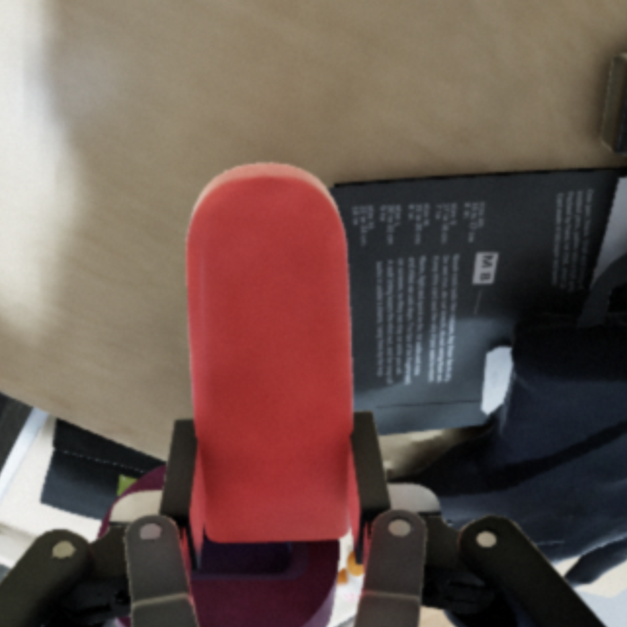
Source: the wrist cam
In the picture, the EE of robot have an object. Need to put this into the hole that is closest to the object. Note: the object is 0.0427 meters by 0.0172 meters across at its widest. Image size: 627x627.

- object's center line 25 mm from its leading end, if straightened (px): (276, 468)
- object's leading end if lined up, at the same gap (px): (211, 521)
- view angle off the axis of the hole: 33°
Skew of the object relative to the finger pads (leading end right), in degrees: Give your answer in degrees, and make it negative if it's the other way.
0
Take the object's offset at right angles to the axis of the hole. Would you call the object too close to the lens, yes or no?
Yes
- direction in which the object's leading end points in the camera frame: [0.03, 0.88, 0.47]
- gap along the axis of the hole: 13.2 mm
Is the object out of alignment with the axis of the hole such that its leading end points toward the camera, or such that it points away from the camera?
toward
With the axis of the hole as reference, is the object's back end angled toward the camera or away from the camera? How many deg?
7° away
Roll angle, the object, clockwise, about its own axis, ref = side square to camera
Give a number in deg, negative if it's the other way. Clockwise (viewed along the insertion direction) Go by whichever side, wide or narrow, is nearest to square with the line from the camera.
0
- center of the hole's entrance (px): (215, 544)
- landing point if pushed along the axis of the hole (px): (277, 544)
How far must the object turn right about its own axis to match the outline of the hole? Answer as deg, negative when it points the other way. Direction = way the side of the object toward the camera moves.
0
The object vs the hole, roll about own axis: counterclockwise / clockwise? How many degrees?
0°
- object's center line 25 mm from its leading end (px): (275, 460)
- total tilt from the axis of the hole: 7°
